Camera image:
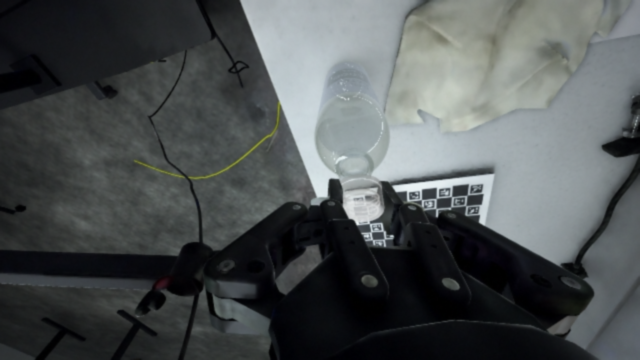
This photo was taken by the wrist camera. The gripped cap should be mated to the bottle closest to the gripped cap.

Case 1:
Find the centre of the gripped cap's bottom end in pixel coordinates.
(358, 187)
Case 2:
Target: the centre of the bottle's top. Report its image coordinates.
(354, 168)
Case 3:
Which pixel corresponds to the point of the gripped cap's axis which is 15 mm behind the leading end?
(360, 206)
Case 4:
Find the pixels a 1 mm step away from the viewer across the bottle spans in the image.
1.1
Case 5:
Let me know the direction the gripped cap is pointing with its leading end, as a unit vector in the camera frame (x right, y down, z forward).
[0.03, -0.80, 0.60]
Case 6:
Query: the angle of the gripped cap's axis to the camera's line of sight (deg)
55°
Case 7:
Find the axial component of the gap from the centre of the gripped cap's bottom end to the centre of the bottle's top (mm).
25 mm
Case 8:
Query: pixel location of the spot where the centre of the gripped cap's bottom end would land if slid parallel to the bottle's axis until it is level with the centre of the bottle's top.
(356, 168)
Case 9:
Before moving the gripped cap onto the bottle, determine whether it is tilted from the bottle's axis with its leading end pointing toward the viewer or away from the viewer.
Toward
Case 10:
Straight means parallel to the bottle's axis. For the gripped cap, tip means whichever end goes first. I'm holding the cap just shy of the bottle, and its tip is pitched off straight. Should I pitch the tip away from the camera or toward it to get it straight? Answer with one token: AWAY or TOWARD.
AWAY
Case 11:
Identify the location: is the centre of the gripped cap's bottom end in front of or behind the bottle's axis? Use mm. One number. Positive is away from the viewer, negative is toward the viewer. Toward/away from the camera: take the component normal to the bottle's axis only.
0
